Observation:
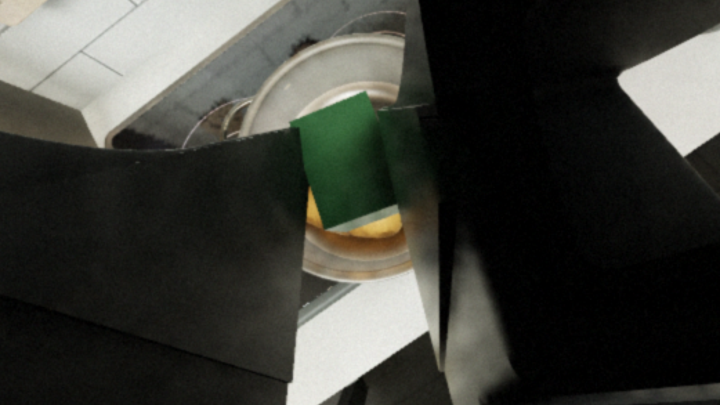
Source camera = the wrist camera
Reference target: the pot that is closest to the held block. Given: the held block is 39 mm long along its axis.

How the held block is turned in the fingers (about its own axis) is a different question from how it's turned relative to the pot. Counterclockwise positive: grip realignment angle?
-11°
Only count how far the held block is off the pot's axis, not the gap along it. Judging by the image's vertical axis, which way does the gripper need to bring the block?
Up
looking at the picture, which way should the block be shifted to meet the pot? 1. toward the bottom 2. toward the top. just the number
2
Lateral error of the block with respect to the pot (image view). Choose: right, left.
Right
